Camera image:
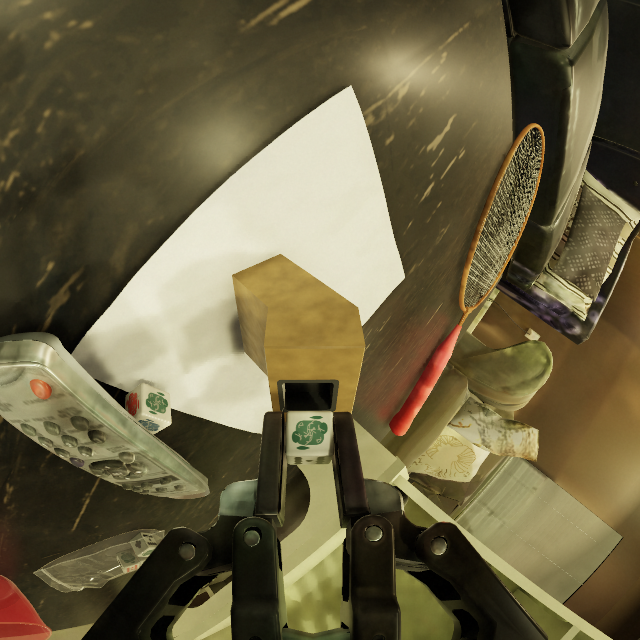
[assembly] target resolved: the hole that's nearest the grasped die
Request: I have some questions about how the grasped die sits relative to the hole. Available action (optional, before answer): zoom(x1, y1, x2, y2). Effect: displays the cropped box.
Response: zoom(200, 290, 370, 460)
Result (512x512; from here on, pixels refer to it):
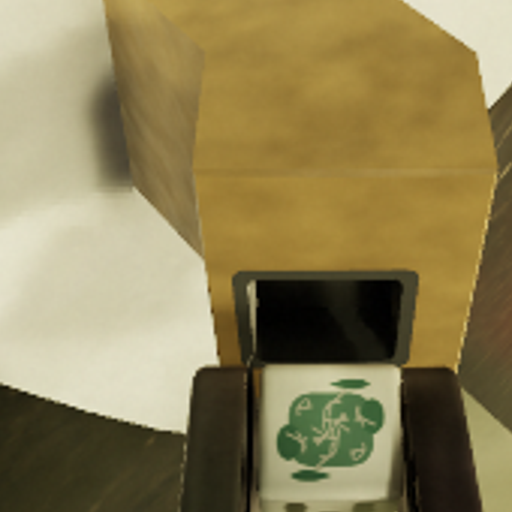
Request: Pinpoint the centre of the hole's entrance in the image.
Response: (325, 323)
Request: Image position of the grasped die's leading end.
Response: (328, 384)
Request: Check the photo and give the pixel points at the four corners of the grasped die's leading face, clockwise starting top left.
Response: (259, 360), (402, 360), (389, 404), (263, 404)
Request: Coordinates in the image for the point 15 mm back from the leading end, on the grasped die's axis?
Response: (331, 505)
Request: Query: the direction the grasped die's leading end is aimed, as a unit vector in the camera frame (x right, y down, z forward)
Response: [-0.03, -0.81, 0.59]
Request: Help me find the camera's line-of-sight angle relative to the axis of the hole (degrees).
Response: 56 degrees
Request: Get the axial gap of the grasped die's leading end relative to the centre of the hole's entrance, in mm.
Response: 13 mm
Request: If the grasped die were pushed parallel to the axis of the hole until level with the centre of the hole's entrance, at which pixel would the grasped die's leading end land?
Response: (326, 296)
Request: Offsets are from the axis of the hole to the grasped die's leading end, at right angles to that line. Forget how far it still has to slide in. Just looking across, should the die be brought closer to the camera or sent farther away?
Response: farther away
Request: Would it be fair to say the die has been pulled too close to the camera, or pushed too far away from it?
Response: pulled
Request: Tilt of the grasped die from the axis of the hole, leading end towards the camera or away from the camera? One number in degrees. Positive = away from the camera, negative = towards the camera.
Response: -11
